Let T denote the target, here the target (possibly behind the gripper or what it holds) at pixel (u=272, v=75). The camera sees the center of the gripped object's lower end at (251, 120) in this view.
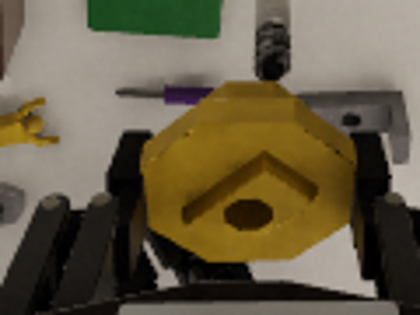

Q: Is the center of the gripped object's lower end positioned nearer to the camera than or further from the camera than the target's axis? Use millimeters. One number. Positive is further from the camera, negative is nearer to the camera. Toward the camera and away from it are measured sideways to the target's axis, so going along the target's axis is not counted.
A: 3.0

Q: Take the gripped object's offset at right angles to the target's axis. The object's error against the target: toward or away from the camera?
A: Away
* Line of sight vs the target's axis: 46 deg
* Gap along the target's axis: 12.4 mm
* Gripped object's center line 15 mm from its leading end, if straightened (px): (249, 171)
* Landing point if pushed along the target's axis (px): (252, 83)
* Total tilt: 1 deg
